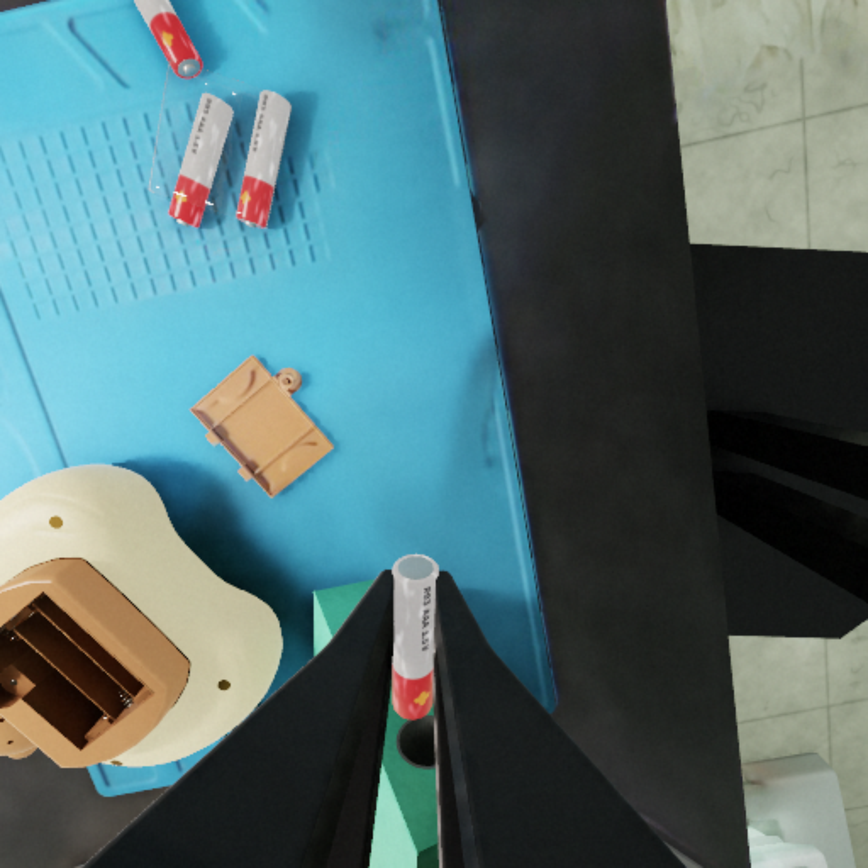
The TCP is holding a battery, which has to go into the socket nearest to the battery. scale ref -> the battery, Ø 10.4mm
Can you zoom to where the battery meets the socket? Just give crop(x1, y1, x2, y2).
crop(270, 540, 520, 790)
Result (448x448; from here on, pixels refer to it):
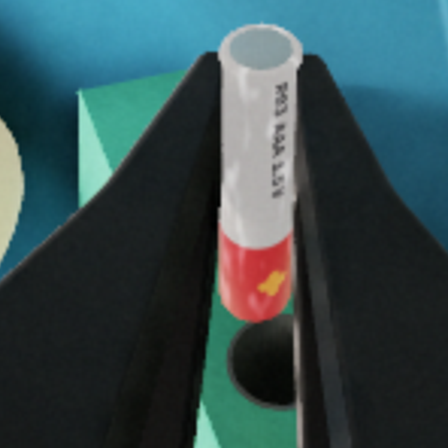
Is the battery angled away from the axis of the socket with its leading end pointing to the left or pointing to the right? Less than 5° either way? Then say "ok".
ok
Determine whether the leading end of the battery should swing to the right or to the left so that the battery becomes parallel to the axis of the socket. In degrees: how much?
0°
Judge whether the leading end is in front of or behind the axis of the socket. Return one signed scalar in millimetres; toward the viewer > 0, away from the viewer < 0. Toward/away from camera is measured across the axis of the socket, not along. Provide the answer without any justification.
-0.3
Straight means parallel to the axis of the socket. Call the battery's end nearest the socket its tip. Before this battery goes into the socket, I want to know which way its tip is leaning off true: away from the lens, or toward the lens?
Away from the lens
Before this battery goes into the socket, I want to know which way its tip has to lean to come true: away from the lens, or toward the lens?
Toward the lens
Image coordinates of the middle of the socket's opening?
(281, 358)
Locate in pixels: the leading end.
(255, 294)
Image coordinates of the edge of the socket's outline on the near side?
(280, 405)
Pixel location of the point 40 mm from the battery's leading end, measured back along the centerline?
(260, 72)
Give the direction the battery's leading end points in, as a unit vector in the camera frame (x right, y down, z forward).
[-0.03, 0.93, 0.38]
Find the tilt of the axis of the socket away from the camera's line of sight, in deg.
44°
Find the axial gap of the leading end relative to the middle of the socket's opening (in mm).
10.6 mm
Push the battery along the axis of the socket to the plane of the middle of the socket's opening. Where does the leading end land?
(253, 356)
